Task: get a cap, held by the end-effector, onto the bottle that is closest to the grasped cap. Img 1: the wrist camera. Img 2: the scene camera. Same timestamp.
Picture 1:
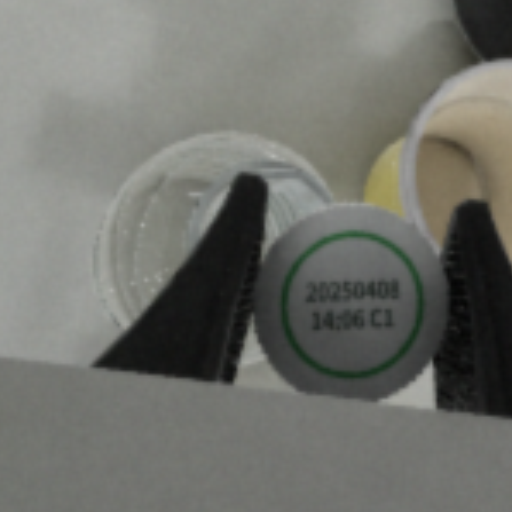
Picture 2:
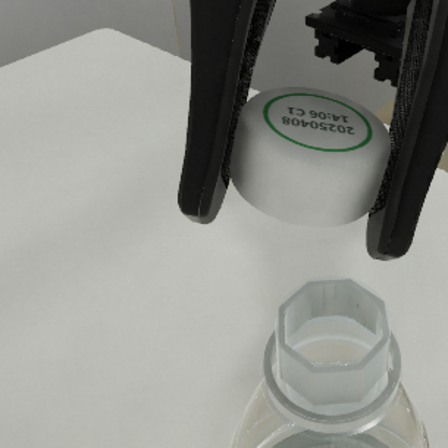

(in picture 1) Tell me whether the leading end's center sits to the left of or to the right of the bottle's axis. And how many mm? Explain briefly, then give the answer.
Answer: Leading end at [348, 296], bottle at [280, 232]
Gap along the axis ≈ 29.5 mm
Pushed straight on, it lands at [308, 296]
Its miss has a component of 30.3 px right
Scale that way ≈ 5.06 px/mm
Offset = 30.3 / 5.06 = 6.0 mm
Answer: right, 6.0 mm

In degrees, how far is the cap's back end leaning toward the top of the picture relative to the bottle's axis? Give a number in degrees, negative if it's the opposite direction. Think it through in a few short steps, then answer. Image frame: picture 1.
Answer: Leading end at [348, 296]
10 mm back along its center line: [351, 301]
If it were straight, that would be at [365, 296]
The difference has a component of 5.2 px toward the bottom of the picture
At about 6.5 px/mm, that's 5.2 / 6.5 = 0.8 mm
Its back end leans asin(0.8 / 10) = 5° that way, so its leading end points toward the top of the picture
Answer: -5

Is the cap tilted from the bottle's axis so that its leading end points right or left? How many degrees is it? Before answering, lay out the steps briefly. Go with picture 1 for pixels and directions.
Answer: Leading end at [348, 296]
10 mm back along its center line: [351, 301]
If it were straight, that would be at [365, 296]
The difference has a component of 13.0 px left
At about 6.07 px/mm, that's 13.0 / 6.07 = 2.1 mm
Its back end leans asin(2.1 / 10) = 12° that way, so its leading end points right
Answer: right, 12°

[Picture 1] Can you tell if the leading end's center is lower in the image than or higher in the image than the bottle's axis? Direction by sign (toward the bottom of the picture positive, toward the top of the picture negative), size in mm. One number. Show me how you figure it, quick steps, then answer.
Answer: Leading end at [348, 296], bottle at [280, 232]
Gap along the axis ≈ 29.5 mm
Pushed straight on, it lands at [308, 296]
Its miss has a component of 62.8 px toward the bottom of the picture
Scale that way ≈ 5.27 px/mm
Offset = 62.8 / 5.27 = 11.9 mm
Answer: 11.9
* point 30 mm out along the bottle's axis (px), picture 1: [316, 223]
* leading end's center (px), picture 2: [304, 179]
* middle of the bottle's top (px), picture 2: [333, 320]
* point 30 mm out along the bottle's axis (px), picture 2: [334, 216]
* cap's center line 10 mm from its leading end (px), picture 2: [314, 138]
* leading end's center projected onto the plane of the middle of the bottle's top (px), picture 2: [306, 277]
